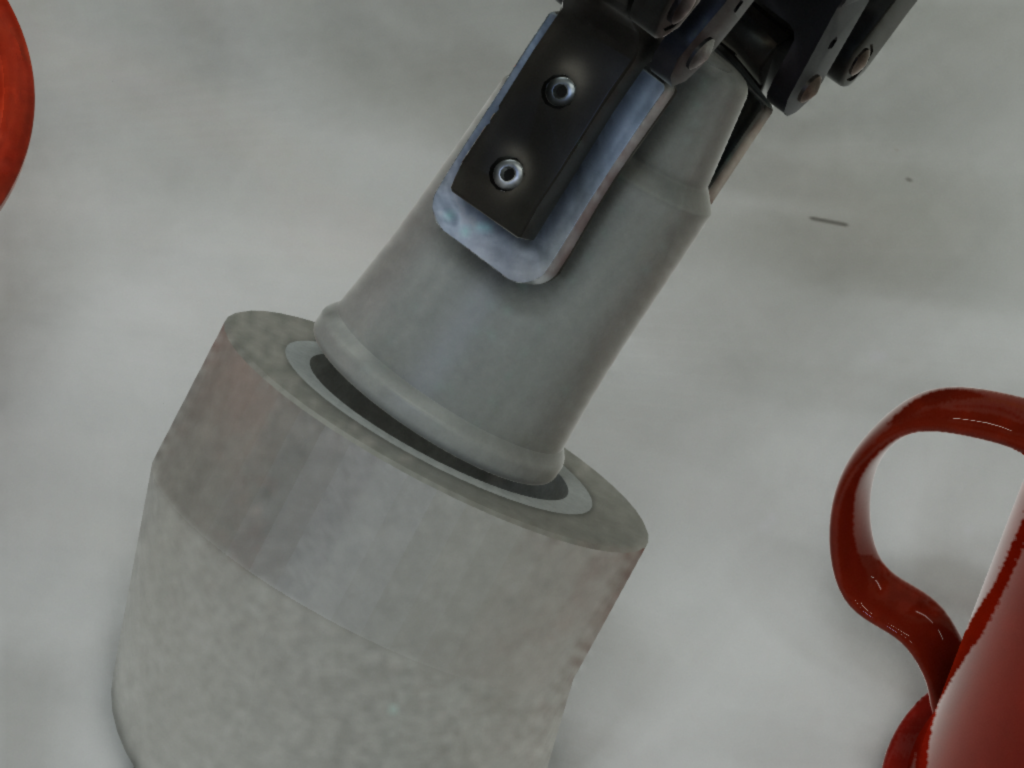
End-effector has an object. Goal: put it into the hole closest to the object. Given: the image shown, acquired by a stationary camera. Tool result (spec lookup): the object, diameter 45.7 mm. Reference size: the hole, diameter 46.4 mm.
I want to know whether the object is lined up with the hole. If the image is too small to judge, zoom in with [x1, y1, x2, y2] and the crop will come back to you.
[170, 190, 620, 640]
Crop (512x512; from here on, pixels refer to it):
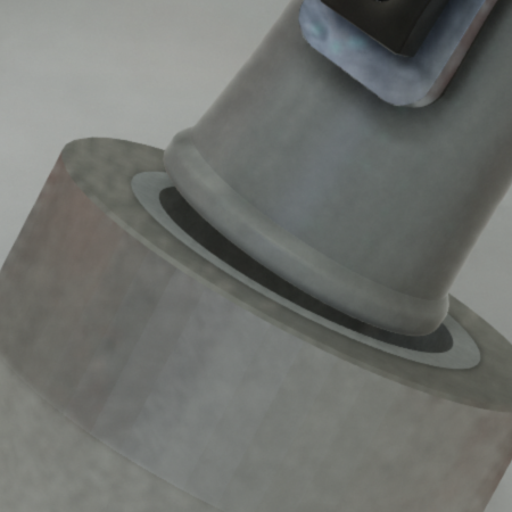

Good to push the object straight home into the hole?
No. Tilt the object's tail end 5.7 degrees left, pivoting on its leading end. Shift the object 2.7 mm right. Then slide it straight in.
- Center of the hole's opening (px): (306, 268)
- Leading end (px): (296, 245)
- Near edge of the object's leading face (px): (277, 281)
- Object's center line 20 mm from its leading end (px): (375, 128)
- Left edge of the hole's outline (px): (159, 190)
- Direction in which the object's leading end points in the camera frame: [-0.55, 0.81, 0.22]
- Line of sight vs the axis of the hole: 77.8 degrees
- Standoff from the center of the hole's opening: 2.2 mm
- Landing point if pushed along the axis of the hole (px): (289, 259)
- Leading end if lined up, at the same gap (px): (314, 254)
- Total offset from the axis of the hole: 2.7 mm
